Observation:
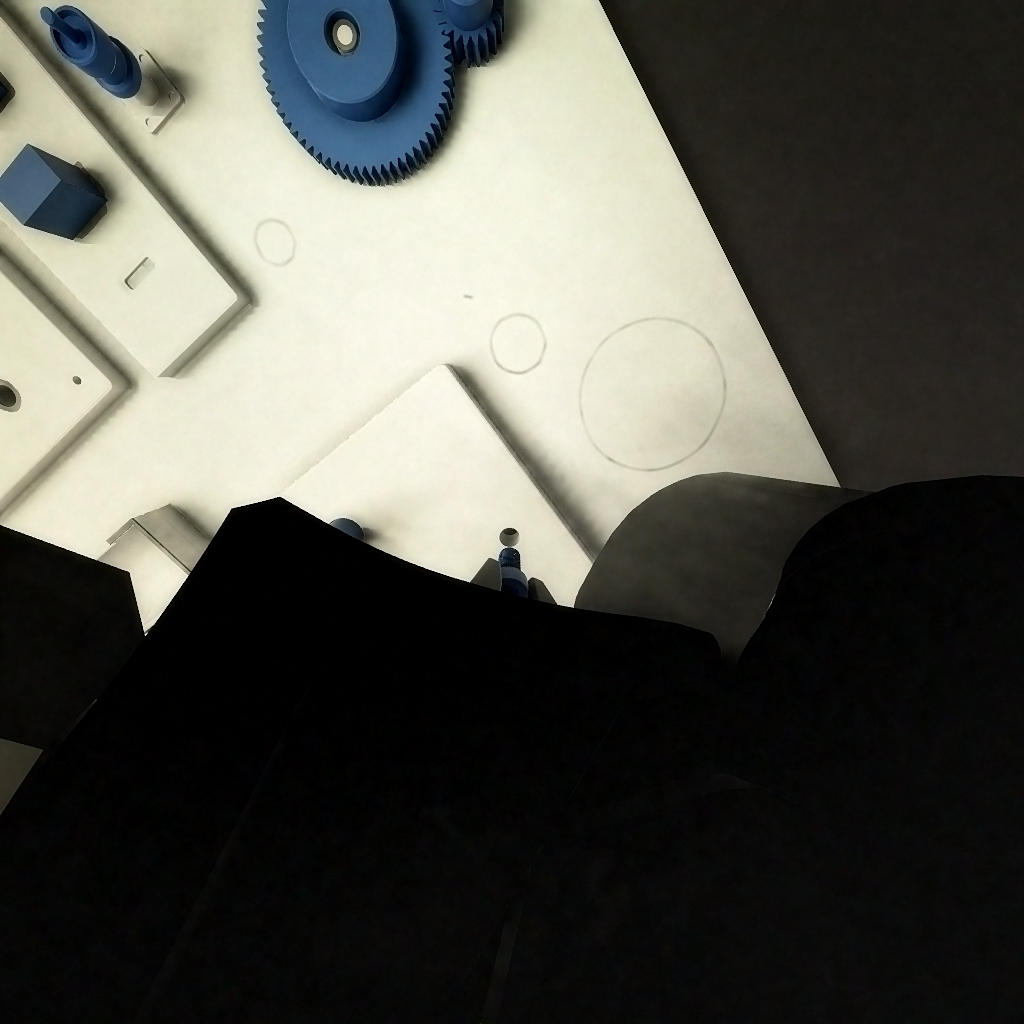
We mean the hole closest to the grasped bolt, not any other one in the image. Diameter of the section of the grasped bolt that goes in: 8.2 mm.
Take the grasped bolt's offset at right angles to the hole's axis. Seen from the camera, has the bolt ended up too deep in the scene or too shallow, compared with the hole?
Too shallow
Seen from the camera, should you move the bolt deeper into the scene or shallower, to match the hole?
Deeper
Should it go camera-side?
No.
